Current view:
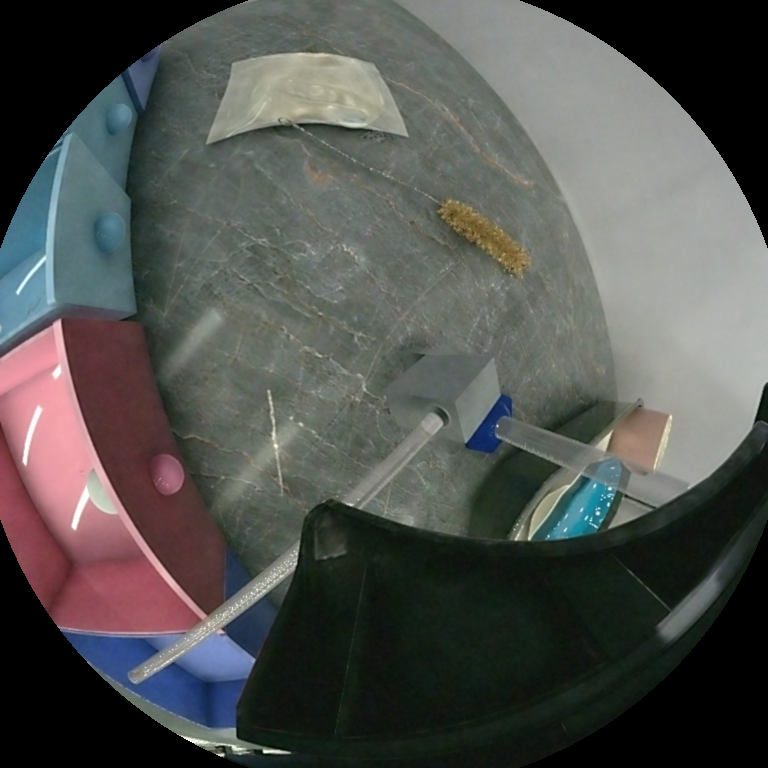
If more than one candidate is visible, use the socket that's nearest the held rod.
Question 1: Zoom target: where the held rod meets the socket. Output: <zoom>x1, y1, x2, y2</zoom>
<zoom>400, 370, 500, 470</zoom>
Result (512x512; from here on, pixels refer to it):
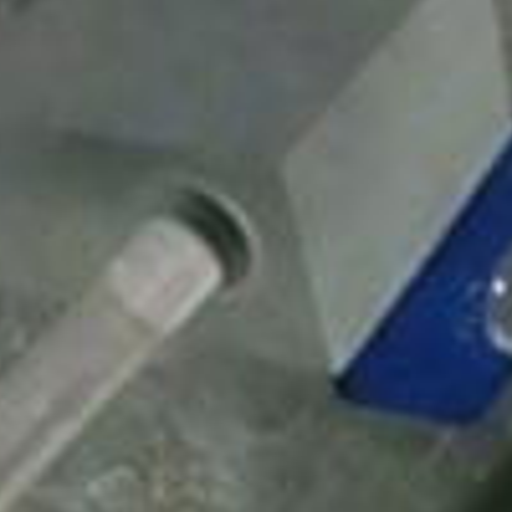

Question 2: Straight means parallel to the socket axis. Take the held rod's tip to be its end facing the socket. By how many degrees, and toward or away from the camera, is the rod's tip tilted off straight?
11 degrees, toward the camera.

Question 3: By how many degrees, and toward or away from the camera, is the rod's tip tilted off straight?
11 degrees, toward the camera.

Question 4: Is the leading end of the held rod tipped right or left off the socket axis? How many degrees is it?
0 degrees

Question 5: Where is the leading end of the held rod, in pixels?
(184, 252)

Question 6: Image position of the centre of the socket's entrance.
(196, 236)

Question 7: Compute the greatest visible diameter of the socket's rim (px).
132 px

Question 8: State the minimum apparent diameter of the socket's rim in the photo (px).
79 px

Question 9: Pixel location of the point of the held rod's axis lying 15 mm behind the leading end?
(59, 385)

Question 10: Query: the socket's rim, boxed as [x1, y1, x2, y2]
[142, 181, 252, 289]

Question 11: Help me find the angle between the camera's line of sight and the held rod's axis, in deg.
65 degrees

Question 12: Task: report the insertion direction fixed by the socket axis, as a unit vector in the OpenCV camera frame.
[0.66, -0.53, 0.54]

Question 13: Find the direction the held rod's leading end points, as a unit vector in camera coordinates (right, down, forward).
[0.69, -0.62, 0.37]

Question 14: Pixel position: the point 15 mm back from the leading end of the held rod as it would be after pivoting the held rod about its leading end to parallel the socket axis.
(70, 374)

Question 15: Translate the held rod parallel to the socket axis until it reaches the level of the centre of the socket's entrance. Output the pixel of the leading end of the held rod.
(195, 240)

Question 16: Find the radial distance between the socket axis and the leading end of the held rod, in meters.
0.0004 m
